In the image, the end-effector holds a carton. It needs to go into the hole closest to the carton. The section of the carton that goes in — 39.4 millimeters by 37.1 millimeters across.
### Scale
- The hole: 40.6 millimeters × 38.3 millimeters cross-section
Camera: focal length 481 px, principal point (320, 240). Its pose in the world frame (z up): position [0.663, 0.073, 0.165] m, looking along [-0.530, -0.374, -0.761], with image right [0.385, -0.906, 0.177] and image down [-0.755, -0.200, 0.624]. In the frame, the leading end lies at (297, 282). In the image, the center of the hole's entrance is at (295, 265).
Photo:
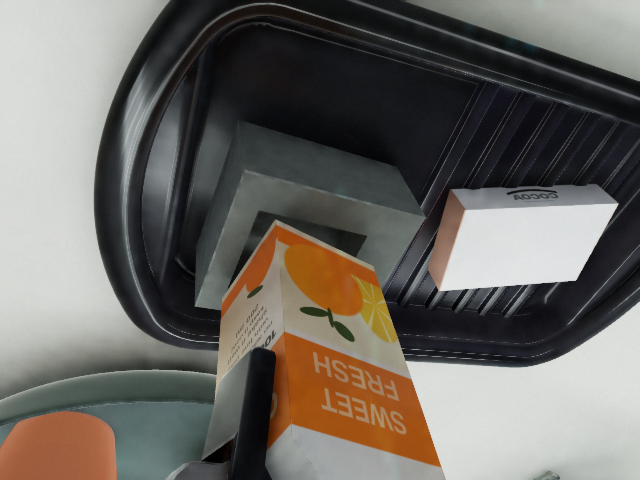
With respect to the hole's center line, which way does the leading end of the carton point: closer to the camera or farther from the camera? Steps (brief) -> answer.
If it were straight, the carton would be seen about 45° from end-on
It's seen about 39° from end-on
Its tail end leans 45 - 39 = 6° closer to the camera, so its leading end points farther from the camera
Answer: Farther
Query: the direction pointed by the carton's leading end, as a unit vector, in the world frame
[-0.06, -0.09, -0.99]
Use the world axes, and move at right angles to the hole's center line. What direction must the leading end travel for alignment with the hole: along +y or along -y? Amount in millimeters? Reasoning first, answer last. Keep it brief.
Move right ≈ 0.5 mm, along [0.50, -0.87, 0.00]
Move farther from the camera ≈ -0.5 mm, along [-0.87, -0.50, 0.00]
y: 0.5 × -0.87 + -0.5 × -0.5 = -0.2 mm
Answer: -y, 0.2 mm
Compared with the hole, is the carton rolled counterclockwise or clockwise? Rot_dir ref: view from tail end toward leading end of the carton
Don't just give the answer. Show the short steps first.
Across its leading end, its midline runs from (247, 260) to (343, 302)
Matched to the hole, that would run from (242, 269) to (348, 294)
So it's rolled about 11° clockwise
Answer: Clockwise
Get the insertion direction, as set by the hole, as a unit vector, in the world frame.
[0.00, 0.00, -1.00]
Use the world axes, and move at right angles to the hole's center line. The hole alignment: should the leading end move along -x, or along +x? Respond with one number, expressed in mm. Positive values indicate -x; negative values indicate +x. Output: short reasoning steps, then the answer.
Move right ≈ 0.5 mm, along [0.50, -0.87, 0.00]
Move farther from the camera ≈ -0.5 mm, along [-0.87, -0.50, 0.00]
x: 0.5 × 0.5 + -0.5 × -0.87 = 0.7 mm
Answer: -0.7
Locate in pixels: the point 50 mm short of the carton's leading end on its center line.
(313, 403)
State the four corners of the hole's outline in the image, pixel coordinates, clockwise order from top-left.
(258, 210), (368, 235), (325, 309), (225, 293)
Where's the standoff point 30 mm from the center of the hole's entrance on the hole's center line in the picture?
(309, 329)
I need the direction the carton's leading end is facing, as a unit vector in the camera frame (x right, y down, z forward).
[-0.12, -0.56, 0.82]
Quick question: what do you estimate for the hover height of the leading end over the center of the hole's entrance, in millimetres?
8.3 mm
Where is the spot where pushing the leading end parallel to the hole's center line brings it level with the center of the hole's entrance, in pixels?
(294, 266)
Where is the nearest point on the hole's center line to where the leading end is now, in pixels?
(299, 281)
